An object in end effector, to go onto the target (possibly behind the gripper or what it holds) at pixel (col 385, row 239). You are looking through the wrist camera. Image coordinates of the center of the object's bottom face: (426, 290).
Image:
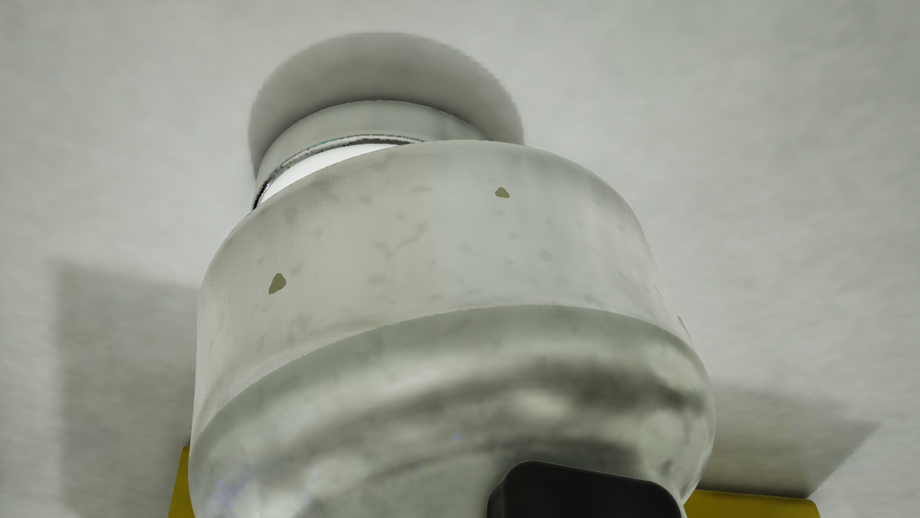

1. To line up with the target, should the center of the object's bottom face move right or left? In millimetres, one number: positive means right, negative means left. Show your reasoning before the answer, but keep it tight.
Leading end at (426, 290), target at (385, 239)
Gap along the axis ≈ 40.9 mm
Pushed straight on, it lands at (429, 137)
Its miss has a component of 39.4 px right
Scale that way ≈ 4.48 px/mm
Offset = 39.4 / 4.48 = 8.8 mm
=> -8.8
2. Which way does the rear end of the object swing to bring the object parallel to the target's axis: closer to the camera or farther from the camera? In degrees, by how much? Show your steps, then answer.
If it were straight, the object would be seen about 52° from end-on
It's seen about 54° from end-on
Its rear end leans 54 - 52 = 2° farther from the camera, so its leading end points closer to the camera
=> Closer, 2 deg
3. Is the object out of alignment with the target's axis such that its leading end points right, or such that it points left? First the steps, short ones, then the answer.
Leading end at (426, 290)
30 mm back along its center line: (454, 442)
If it were straight, that would be at (422, 442)
The difference has a component of 32.4 px right
At about 6.37 px/mm, that's 32.4 / 6.37 = 5.1 mm
Its rear end leans asin(5.1 / 30) = 10° that way, so its leading end points left
=> Left
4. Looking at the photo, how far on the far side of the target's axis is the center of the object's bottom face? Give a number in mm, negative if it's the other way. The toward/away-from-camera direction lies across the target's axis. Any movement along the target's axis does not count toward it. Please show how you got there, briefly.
Leading end at (426, 290), target at (385, 239)
Gap along the axis ≈ 40.9 mm
Pushed straight on, it lands at (429, 137)
Its miss has a component of 103.8 px closer to the camera
Scale that way ≈ 3.15 px/mm
Offset = 103.8 / 3.15 = 33.0 mm
=> -33.0
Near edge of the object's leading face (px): (440, 133)
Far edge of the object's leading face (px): (416, 397)
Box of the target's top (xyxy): [250, 139, 517, 317]
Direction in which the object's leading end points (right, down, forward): [-0.17, -0.78, 0.61]
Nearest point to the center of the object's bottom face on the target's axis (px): (375, 386)
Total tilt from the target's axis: 10 deg
